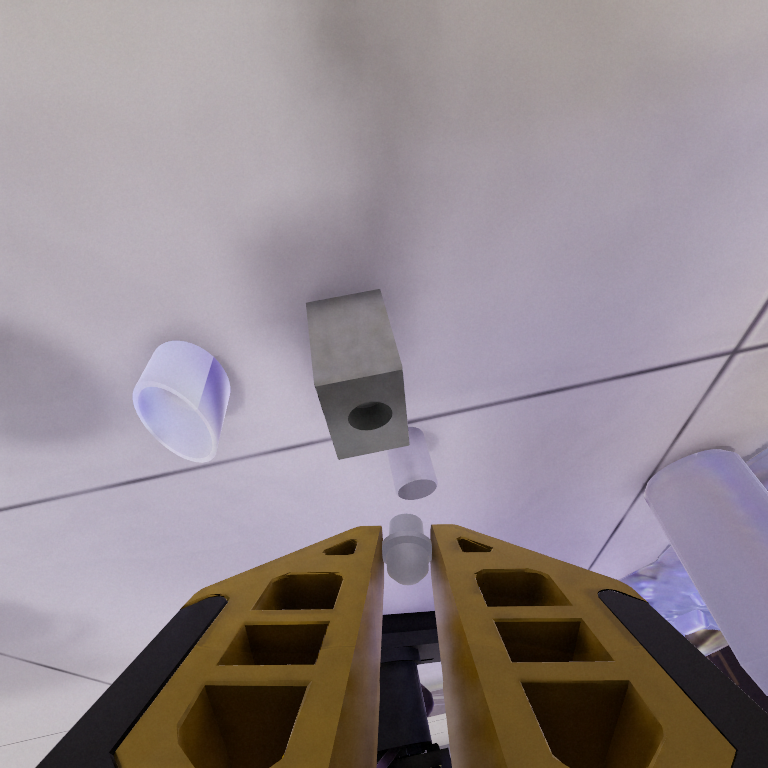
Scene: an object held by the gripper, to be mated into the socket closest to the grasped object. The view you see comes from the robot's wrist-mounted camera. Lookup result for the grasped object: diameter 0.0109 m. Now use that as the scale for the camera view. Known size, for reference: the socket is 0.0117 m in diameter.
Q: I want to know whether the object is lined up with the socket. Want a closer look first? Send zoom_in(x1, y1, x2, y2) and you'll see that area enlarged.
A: zoom_in(270, 330, 560, 620)
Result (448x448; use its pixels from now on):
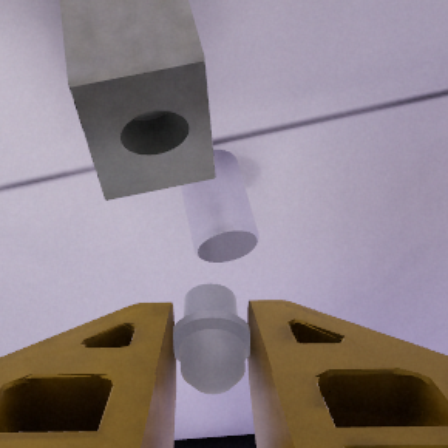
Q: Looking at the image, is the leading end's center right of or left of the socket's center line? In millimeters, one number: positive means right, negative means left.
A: 3
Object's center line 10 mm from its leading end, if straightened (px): (225, 373)
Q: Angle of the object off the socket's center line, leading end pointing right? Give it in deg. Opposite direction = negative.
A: 8
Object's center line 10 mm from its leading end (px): (212, 363)
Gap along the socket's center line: 31 mm
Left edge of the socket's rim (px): (120, 141)
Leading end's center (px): (210, 301)
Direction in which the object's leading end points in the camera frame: [0.01, -0.53, 0.85]
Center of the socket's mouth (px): (155, 133)
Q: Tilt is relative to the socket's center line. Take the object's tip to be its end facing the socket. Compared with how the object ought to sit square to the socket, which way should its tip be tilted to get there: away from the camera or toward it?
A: Toward it
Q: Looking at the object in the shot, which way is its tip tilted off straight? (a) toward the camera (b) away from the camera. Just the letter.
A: b
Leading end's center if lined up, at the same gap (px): (189, 304)
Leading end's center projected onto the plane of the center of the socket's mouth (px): (172, 131)
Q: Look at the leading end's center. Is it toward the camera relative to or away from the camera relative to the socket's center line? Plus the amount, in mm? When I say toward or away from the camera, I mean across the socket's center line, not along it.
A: 0 mm
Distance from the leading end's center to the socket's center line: 3 mm
